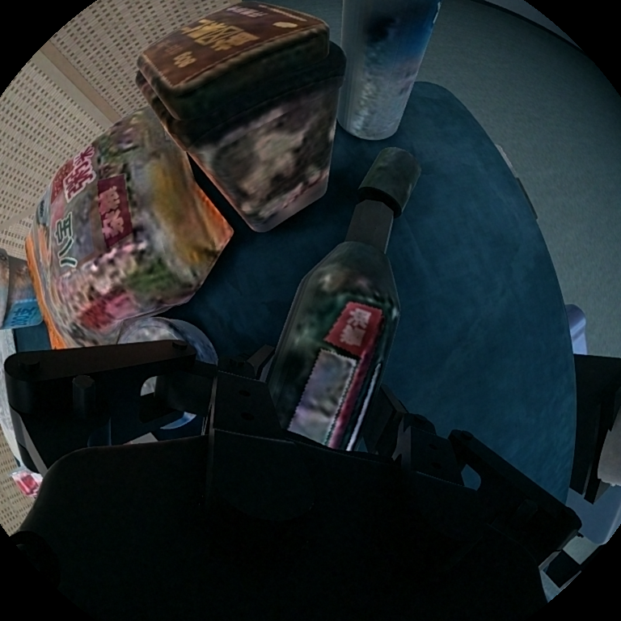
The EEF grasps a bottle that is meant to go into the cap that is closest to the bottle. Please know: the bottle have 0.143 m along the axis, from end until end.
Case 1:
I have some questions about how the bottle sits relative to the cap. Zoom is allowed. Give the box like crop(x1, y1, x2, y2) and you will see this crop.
crop(250, 140, 450, 340)
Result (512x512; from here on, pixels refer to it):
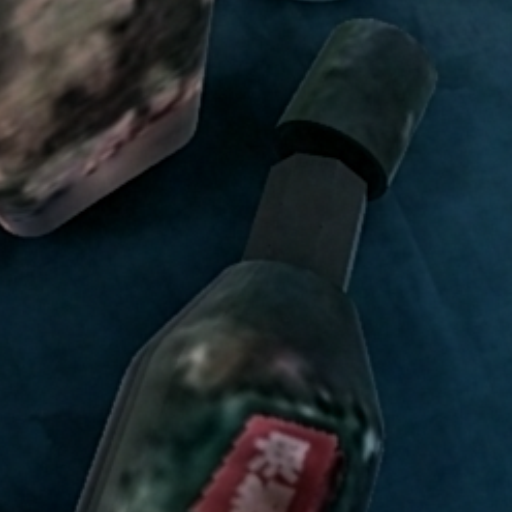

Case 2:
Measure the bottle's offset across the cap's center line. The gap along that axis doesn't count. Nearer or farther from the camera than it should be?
farther

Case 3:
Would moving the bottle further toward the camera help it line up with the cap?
Yes

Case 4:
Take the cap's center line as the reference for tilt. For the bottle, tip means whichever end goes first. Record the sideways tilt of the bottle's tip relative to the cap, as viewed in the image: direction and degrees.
Left, 10°

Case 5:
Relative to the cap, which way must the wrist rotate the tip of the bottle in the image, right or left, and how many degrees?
Right, 10 degrees

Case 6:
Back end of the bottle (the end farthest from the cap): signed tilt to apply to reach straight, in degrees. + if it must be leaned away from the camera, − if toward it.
10°

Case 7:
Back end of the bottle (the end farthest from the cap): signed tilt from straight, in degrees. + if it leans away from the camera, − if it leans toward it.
-10°
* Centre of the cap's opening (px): [329, 162]
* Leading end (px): [319, 186]
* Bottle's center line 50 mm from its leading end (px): [258, 396]
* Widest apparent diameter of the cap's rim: 110 px
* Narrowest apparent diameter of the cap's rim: 53 px
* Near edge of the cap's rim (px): [342, 136]
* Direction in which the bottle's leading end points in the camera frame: [0.32, -0.92, 0.21]
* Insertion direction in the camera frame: [0.48, -0.87, 0.03]
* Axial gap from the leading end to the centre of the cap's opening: 5 mm
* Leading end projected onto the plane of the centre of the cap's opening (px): [328, 168]
